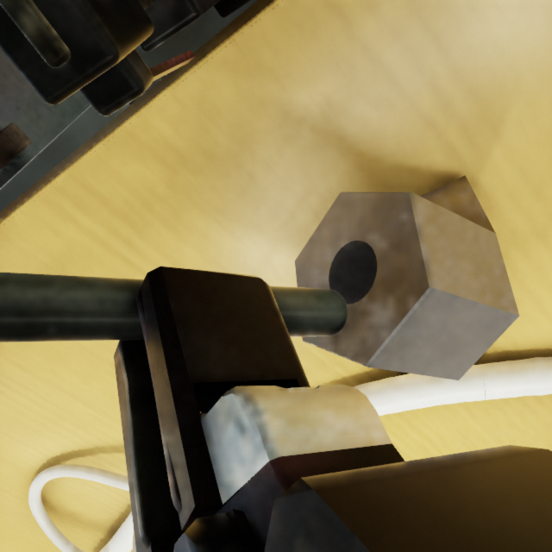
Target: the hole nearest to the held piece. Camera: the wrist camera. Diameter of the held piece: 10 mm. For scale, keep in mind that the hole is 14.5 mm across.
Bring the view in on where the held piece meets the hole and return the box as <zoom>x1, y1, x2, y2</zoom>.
<zoom>190, 200, 450, 460</zoom>
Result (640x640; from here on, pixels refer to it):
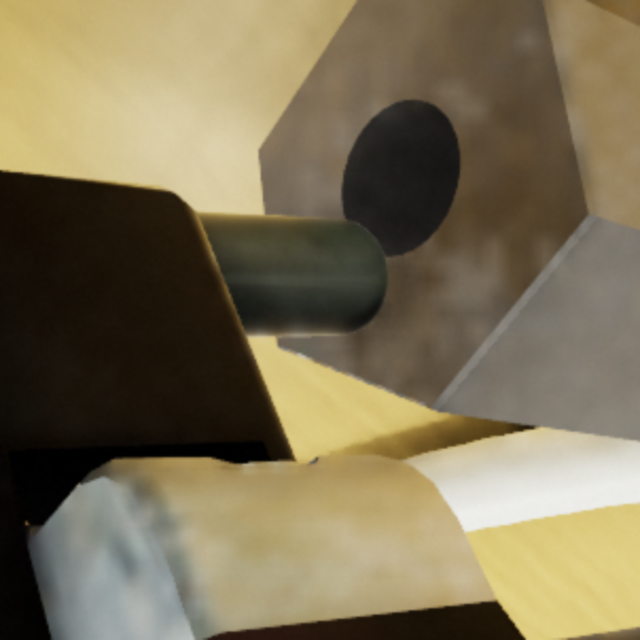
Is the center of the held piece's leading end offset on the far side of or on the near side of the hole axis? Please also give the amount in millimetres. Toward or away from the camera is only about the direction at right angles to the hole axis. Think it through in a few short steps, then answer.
Leading end at [363, 277], hole at [398, 177]
Gap along the axis ≈ 3.5 mm
Pushed straight in, it lands at [391, 283]
Its miss has a component of 21.0 px to the near side
Scale that way ≈ 7.94 px/mm
Offset = 21.0 / 7.94 = 2.6 mm
So: near side, 2.6 mm
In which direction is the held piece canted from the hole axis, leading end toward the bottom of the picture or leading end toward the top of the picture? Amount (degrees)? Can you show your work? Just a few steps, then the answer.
Leading end at [363, 277]
10 mm back along its center line: [272, 275]
If it were straight, that would be at [277, 257]
The difference has a component of 19.2 px toward the bottom of the picture
At about 12.13 px/mm, that's 19.2 / 12.13 = 1.6 mm
Its tail end leans asin(1.6 / 10) = 9° that way, so its leading end points toward the top of the picture
So: up, 9°
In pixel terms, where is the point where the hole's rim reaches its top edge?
[418, 99]
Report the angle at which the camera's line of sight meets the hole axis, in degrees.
46°
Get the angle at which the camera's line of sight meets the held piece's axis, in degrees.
49°
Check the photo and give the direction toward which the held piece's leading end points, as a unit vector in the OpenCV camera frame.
[0.83, 0.05, 0.56]
